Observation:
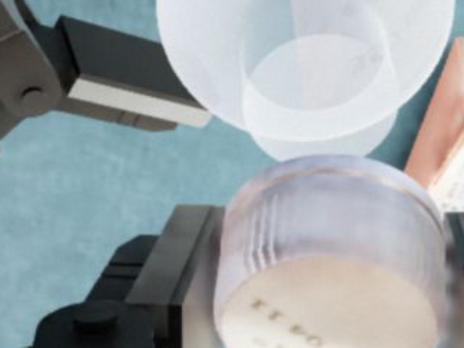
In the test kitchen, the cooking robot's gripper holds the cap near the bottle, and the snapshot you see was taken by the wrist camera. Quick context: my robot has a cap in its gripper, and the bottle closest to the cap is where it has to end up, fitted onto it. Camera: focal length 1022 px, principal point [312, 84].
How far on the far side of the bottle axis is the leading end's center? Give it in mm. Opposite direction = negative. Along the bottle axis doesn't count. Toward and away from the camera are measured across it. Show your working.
Leading end at [332, 235], bottle at [321, 104]
Gap along the axis ≈ 18.6 mm
Pushed straight on, it lands at [320, 166]
Its miss has a component of 60.7 px away from the camera
Scale that way ≈ 5.2 px/mm
Offset = 60.7 / 5.2 = 11.7 mm
Answer: 11.7

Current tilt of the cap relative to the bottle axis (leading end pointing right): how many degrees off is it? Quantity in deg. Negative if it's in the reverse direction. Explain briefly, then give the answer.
Leading end at [332, 235]
10 mm back along its center line: [331, 287]
If it were straight, that would be at [340, 279]
The difference has a component of 10.2 px left
At about 7.09 px/mm, that's 10.2 / 7.09 = 1.4 mm
Its tail end leans asin(1.4 / 10) = 8° that way, so its leading end points right
Answer: 8

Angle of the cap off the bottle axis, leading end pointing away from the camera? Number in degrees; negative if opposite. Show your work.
If it were straight, the cap would be seen about 38° from end-on
It's seen about 46° from end-on
Its tail end leans 46 - 38 = 8° away from the camera, so its leading end points towards the camera
Answer: -8

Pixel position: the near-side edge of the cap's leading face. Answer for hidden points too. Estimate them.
[315, 153]

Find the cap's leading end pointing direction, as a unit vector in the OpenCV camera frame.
[0.04, -0.61, 0.79]
